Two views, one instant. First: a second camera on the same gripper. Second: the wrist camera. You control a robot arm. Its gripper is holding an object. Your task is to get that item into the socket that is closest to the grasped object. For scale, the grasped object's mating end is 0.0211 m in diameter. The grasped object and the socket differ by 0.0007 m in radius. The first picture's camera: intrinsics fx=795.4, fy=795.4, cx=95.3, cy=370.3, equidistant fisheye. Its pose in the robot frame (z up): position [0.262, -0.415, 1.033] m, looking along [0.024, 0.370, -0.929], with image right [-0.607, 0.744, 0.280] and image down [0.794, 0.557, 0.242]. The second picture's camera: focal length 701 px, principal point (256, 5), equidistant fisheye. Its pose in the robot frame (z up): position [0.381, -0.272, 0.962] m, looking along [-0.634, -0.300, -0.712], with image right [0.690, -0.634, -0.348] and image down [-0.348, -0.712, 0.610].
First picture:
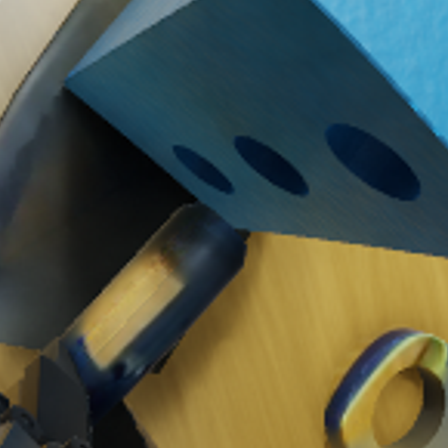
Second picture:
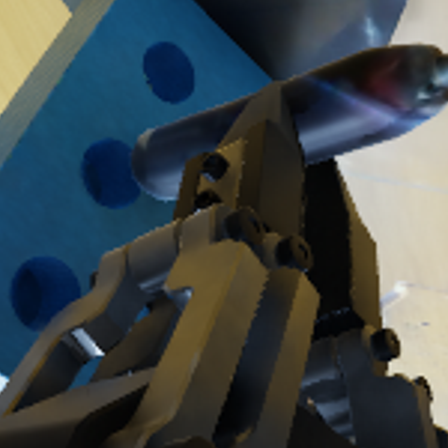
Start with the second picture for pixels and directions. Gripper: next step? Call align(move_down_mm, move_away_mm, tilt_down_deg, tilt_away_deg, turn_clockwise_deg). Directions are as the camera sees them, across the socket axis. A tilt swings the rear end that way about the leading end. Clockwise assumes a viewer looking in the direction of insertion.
align(-1.7, 0.2, 0, -6, 0)
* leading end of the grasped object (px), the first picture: (222, 224)
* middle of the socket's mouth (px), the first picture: (270, 166)
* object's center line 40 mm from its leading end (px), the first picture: (108, 349)
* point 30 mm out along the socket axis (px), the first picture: (198, 262)
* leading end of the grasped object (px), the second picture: (151, 167)
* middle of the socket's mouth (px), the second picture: (113, 173)
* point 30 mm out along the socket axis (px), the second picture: (172, 154)
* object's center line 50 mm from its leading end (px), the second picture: (289, 125)
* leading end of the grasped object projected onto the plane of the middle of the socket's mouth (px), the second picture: (114, 178)
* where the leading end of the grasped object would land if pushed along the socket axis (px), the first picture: (269, 163)
